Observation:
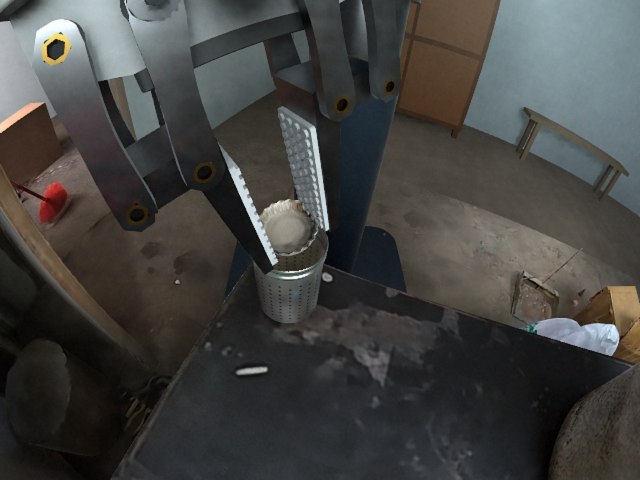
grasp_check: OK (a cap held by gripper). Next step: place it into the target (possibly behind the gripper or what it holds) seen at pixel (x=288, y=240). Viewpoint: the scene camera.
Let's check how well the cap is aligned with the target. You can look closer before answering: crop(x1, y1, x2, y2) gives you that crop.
crop(210, 160, 370, 320)
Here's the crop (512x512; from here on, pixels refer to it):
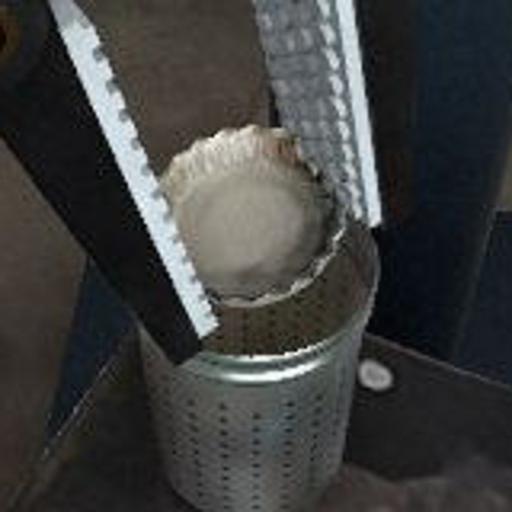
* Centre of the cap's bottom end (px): (251, 231)
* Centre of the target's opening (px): (251, 257)
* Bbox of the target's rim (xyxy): [126, 173, 375, 357]
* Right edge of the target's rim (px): (375, 258)
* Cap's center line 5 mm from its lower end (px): (246, 211)
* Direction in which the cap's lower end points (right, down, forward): [0.06, 0.51, 0.86]
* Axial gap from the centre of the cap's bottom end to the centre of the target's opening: 5.5 mm
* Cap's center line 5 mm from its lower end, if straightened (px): (252, 206)
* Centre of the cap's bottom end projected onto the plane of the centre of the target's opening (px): (251, 257)
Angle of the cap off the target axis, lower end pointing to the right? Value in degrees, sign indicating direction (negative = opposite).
9
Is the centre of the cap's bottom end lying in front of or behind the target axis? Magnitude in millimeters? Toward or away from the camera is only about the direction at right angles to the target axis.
0.0 mm
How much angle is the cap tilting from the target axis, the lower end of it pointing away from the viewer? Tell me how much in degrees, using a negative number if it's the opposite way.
11
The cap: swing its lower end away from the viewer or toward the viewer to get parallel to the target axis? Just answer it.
Toward
